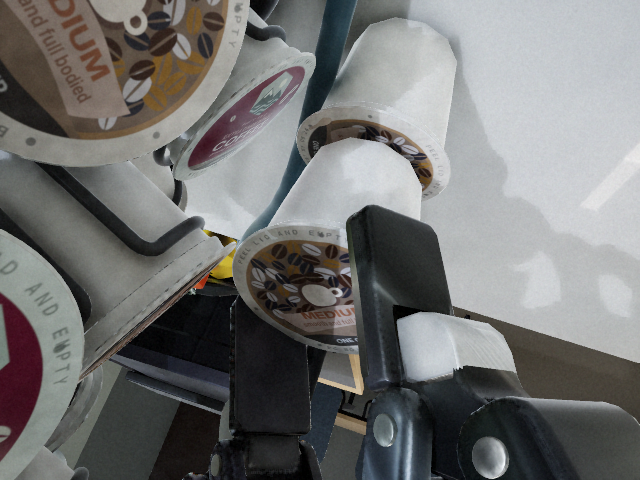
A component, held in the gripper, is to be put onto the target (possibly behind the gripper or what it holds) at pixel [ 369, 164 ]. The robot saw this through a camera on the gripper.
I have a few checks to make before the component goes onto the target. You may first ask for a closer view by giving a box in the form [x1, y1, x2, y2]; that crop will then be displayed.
[230, 80, 560, 410]
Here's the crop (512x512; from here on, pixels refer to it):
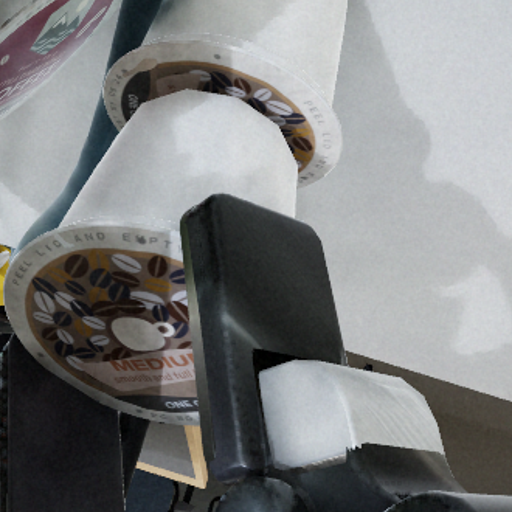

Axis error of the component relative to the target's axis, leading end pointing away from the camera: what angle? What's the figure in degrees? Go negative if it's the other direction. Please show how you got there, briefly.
If it were straight, the component would be seen about 60° from end-on
It's seen about 41° from end-on
Its tail end leans 60 - 41 = 19° nearer to the camera, so its leading end points further from the camera
=> 19

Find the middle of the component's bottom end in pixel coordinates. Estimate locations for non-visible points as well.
[205, 165]

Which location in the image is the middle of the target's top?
[217, 131]

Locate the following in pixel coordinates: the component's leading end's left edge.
[119, 137]

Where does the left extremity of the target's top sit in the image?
[101, 94]

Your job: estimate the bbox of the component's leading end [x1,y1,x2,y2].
[119, 88, 295, 231]

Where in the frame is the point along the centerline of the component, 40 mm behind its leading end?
[156, 315]

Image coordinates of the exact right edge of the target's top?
[334, 169]

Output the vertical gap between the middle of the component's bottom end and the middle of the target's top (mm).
8.5 mm

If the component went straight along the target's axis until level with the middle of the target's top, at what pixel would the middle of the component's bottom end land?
[216, 131]

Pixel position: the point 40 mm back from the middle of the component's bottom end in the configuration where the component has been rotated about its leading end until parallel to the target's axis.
[145, 347]

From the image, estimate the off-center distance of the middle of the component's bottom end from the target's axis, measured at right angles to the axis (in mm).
0.1 mm
